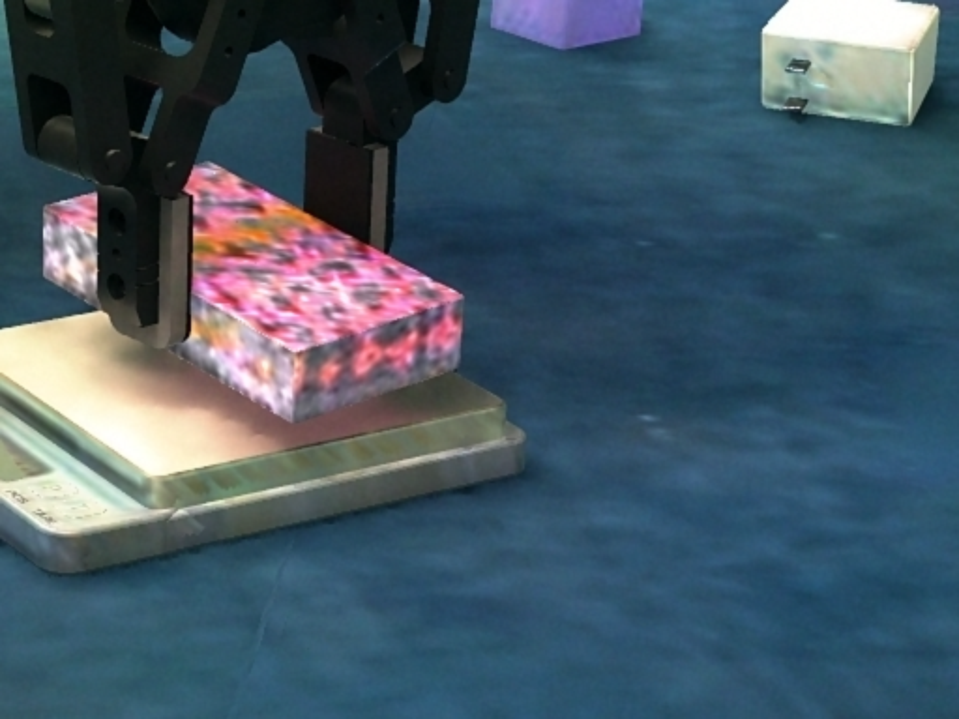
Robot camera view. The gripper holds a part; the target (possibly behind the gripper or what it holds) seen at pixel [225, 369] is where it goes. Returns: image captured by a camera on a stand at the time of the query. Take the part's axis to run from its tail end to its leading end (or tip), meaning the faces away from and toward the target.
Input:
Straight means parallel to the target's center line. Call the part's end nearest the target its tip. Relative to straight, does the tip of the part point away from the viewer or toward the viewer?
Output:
away
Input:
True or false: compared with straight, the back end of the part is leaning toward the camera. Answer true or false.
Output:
true
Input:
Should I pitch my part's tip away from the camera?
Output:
No.
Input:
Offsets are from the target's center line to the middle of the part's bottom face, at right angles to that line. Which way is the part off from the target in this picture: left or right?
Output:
right
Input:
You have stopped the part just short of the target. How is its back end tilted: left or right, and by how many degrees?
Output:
Right, 5°
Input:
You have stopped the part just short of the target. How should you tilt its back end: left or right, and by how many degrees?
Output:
Left, 5°
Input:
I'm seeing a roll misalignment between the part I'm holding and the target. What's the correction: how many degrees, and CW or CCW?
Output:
12° CW
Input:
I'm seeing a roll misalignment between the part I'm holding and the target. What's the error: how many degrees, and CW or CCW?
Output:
12° CCW
